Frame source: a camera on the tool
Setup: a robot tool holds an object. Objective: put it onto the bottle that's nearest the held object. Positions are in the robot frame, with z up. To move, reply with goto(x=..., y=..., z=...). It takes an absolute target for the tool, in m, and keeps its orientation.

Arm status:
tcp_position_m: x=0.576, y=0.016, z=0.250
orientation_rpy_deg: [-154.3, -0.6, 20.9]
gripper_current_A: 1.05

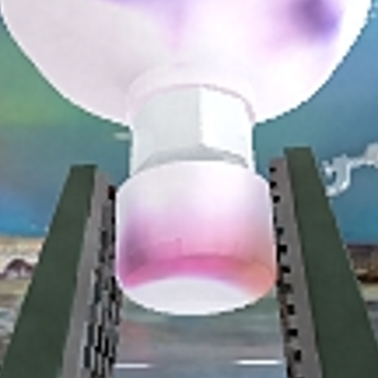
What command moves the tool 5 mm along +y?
goto(x=0.576, y=0.021, z=0.250)

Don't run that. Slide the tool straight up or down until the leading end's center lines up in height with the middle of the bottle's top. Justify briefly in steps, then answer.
Now at x=0.576, y=0.016, z=0.250
Move by x=0.000, y=0.000, z=-0.005
x: 0.576 + 0.000 = 0.576
y: 0.016 + 0.000 = 0.016
z: 0.250 - 0.005 = 0.245
Final answer: goto(x=0.576, y=0.016, z=0.245)
